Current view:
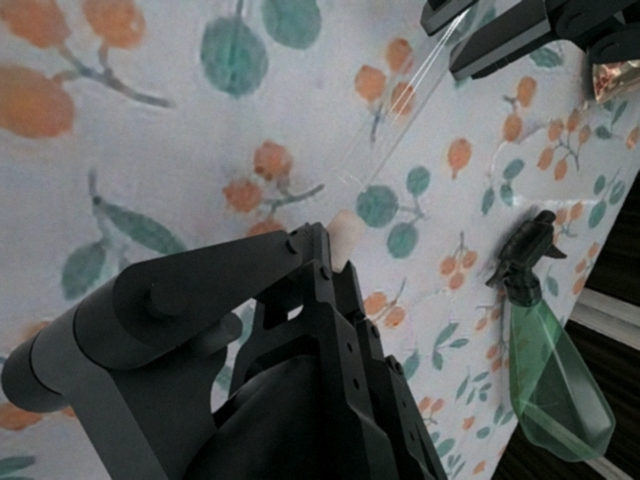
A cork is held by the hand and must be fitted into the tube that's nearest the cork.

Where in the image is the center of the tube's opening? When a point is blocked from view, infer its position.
[348, 180]
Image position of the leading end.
[352, 218]
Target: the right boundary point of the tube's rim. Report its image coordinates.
[363, 191]
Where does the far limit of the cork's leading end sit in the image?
[349, 223]
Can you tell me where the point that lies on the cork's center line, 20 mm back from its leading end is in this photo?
[331, 250]
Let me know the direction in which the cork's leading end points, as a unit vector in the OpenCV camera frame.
[0.55, -0.79, 0.27]
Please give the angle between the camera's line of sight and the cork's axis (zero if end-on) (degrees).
67°
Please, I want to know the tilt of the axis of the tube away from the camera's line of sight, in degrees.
78°
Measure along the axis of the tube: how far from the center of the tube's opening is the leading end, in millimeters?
12.7 mm
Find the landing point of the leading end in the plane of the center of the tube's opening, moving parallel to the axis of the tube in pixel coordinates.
[366, 198]
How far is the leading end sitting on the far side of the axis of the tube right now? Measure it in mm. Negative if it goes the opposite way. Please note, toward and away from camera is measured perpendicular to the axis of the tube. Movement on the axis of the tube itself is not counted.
9.5
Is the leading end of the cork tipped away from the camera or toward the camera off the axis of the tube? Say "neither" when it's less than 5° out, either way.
away
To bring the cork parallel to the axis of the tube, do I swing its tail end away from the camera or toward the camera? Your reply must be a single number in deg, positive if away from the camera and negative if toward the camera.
16
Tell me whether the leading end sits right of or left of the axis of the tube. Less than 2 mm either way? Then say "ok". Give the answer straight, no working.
right
